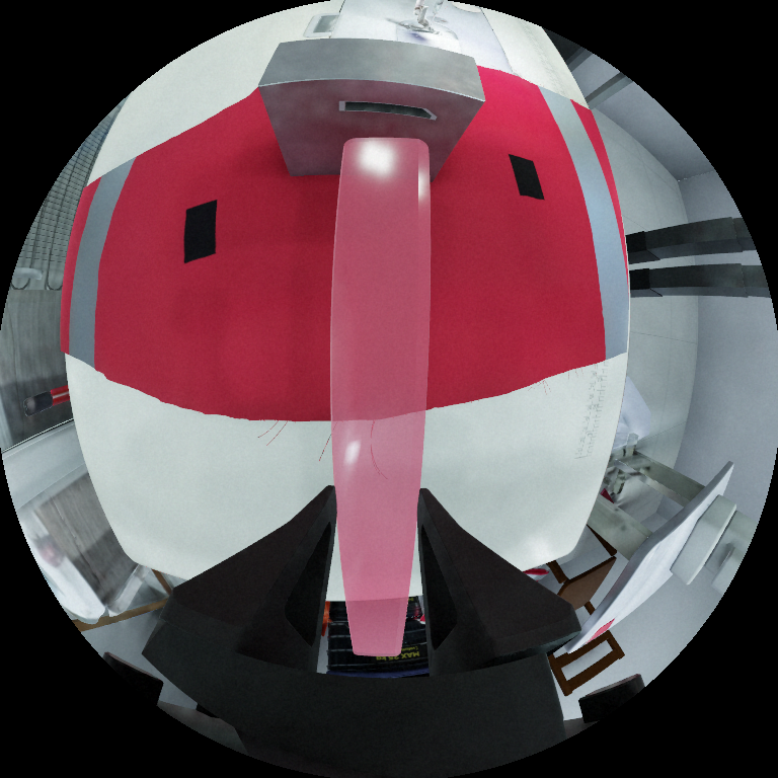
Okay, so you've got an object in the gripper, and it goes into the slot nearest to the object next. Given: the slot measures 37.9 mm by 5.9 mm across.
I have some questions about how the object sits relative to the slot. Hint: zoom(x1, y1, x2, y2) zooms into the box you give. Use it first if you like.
zoom(130, 70, 520, 460)
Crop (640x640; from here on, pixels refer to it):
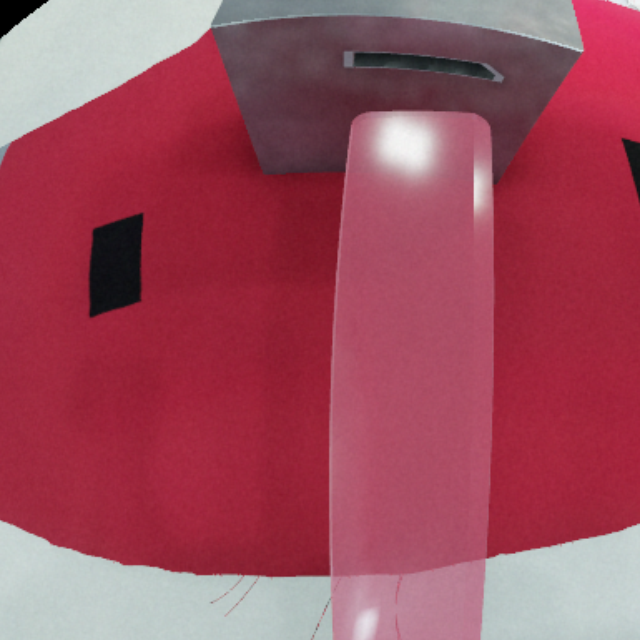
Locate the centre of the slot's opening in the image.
(425, 63)
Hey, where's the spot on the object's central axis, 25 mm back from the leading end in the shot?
(418, 186)
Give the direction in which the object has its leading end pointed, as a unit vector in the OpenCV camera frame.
[0.03, -0.98, -0.18]
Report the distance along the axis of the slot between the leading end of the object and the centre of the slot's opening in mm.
18.3 mm
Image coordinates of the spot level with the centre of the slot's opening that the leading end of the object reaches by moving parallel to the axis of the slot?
(423, 70)
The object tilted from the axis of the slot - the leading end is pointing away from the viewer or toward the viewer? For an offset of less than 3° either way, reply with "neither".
neither
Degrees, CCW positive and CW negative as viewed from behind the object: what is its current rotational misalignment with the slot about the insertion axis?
8.1°
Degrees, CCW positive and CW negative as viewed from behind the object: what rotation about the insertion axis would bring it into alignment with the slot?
-8.1°
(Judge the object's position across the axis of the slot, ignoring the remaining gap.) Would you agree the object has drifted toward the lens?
No
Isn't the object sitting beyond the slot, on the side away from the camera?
Yes
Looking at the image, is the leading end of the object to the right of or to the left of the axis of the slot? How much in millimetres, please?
0.4 mm left
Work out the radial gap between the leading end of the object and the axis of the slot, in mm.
3.3
